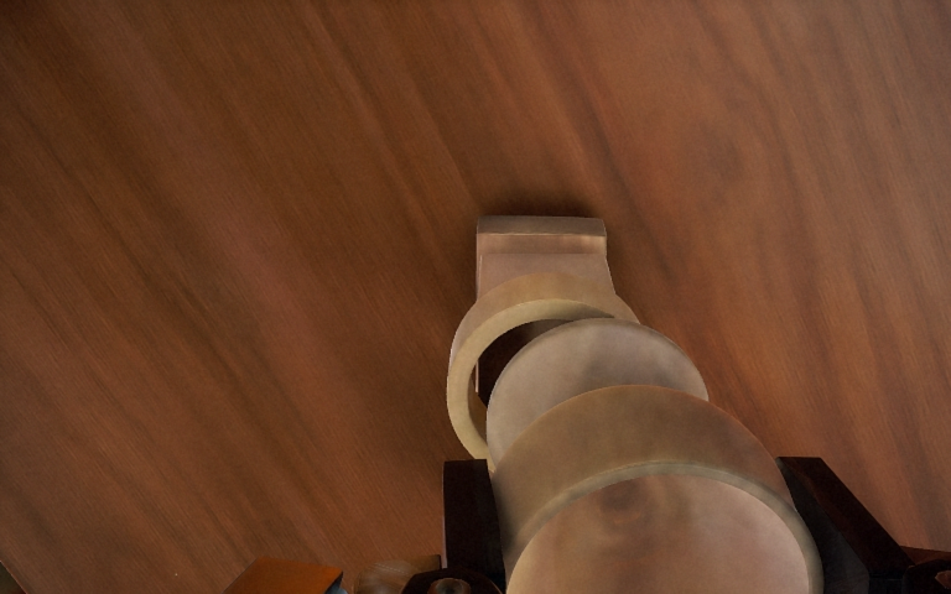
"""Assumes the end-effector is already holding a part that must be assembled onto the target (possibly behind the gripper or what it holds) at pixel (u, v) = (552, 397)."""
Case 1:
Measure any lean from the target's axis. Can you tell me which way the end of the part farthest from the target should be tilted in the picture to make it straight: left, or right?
Left
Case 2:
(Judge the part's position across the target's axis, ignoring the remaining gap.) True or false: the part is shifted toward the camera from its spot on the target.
False
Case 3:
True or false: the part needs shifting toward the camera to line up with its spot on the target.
True
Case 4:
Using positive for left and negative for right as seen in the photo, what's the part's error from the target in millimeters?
-8 mm
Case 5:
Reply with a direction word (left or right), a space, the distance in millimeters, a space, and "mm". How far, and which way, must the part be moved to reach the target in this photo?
left 8 mm
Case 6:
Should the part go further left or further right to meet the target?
left
